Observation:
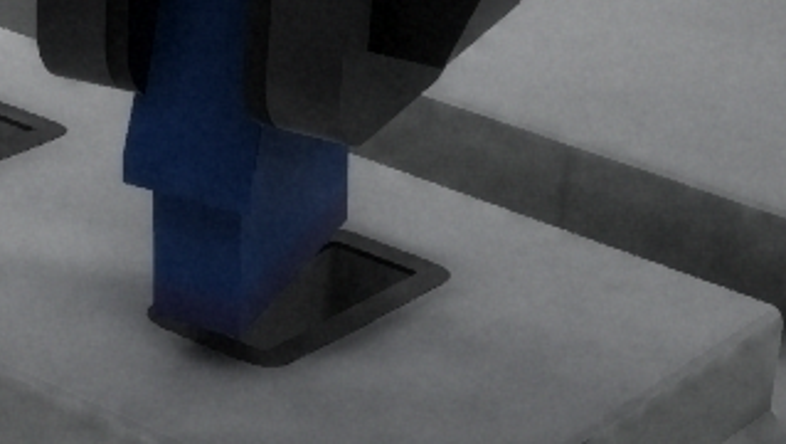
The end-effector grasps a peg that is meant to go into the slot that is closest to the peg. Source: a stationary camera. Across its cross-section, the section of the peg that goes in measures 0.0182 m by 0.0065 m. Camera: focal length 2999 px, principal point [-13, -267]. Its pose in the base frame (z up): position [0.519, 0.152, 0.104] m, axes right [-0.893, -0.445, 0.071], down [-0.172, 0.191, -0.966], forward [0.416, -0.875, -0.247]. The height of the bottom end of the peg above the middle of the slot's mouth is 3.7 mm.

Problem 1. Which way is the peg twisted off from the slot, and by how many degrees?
Counterclockwise, 11°
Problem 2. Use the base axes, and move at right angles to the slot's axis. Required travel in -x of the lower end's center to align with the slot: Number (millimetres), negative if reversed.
+1.9
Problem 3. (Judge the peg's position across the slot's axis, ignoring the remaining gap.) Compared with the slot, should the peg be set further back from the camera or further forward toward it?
Further back
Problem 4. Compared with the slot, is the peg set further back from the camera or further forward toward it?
Further forward
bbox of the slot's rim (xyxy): [176, 239, 420, 352]
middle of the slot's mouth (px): [301, 293]
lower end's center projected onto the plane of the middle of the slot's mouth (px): [247, 314]
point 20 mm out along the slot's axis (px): [329, 25]
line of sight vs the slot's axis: 66°
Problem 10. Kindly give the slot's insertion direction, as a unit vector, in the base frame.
[0.00, 0.00, -1.00]
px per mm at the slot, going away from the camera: 5.9
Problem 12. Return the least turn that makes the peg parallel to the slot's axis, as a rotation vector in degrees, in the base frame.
[7, -2, 0]
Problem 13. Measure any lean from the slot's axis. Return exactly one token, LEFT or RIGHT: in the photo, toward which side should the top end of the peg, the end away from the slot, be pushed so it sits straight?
RIGHT
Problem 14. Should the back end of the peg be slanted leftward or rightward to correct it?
It should be slanted rightward.
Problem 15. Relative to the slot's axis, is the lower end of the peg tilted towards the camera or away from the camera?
away
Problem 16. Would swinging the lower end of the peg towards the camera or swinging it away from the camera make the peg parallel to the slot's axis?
towards
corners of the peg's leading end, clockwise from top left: [265, 197], [348, 218], [239, 339], [151, 314]
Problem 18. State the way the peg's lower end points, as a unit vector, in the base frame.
[-0.03, -0.13, -0.99]
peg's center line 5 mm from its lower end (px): [253, 200]
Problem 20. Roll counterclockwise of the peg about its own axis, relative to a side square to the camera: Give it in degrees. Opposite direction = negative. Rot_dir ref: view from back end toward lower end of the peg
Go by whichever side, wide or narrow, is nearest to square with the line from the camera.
-24
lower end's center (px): [252, 265]
